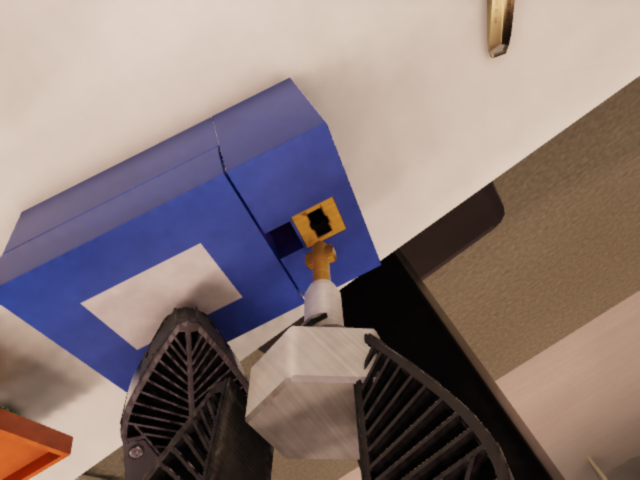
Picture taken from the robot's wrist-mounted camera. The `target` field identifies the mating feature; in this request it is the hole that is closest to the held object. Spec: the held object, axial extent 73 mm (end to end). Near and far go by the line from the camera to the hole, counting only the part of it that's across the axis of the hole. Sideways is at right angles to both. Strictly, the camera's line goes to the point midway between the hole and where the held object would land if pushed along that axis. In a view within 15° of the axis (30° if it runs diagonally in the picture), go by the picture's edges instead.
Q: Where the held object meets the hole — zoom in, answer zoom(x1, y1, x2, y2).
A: zoom(230, 180, 370, 320)
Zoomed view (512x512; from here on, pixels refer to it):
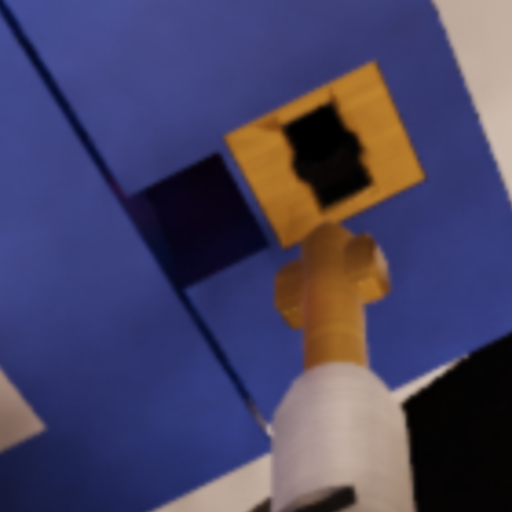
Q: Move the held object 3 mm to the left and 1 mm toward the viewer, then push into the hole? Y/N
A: No. That move goes the wrong way. Tilt the held object's back end 13.7 degrees to the right and 6.3 degrees away from the viewer, pivoting on its leading end. Shift the held object 3 mm to the right and 1 mm toward the viewer. Then slide it straight in.
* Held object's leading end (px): (328, 231)
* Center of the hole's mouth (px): (328, 158)
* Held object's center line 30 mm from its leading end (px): (339, 435)
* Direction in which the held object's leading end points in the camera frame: [-0.03, -0.60, 0.80]
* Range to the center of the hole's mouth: 16.9 cm
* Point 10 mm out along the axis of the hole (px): (356, 212)
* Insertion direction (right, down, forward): [-0.29, -0.58, 0.76]
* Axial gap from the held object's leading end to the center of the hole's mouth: 10 mm
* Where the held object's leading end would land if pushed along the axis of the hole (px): (302, 178)
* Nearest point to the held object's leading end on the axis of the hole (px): (355, 211)
